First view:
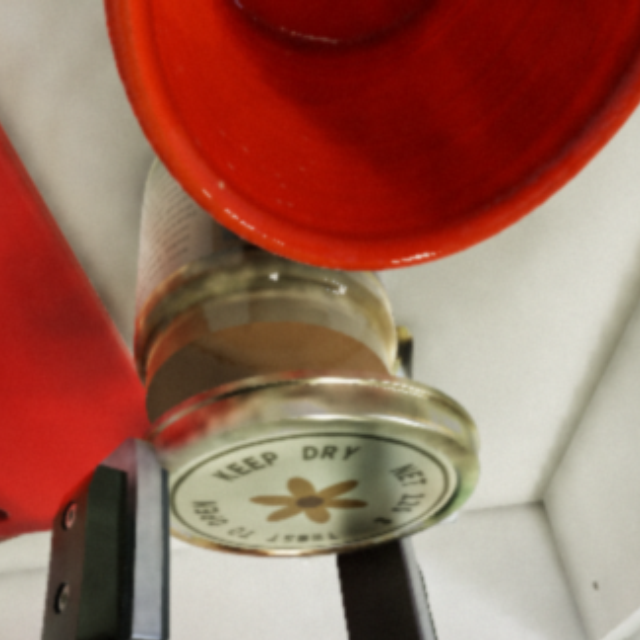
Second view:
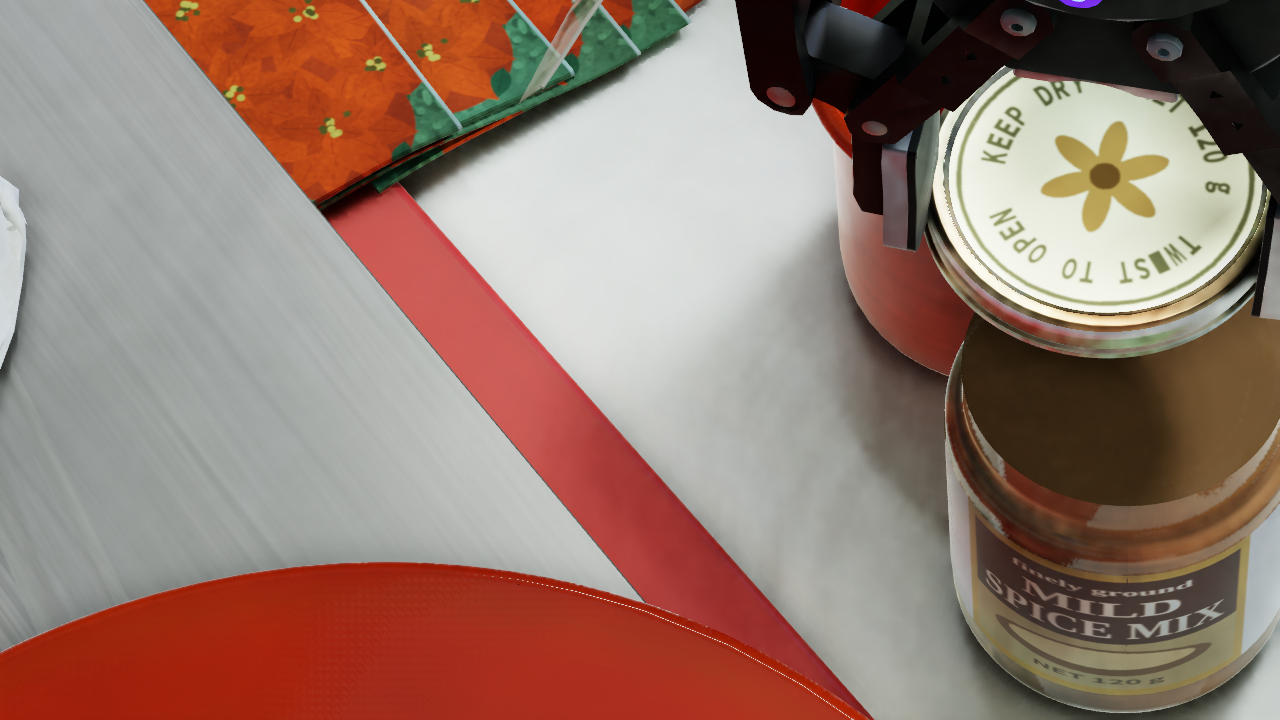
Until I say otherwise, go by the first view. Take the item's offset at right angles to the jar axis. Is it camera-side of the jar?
Yes.

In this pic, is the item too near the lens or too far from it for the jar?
Too near

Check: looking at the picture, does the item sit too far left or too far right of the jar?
Too far right

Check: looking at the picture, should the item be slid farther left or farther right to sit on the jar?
Farther left

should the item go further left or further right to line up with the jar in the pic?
further left

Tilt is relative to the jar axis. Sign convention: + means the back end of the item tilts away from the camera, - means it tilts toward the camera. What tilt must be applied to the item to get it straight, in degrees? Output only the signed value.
-4

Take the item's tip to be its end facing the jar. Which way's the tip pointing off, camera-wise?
Toward the camera.
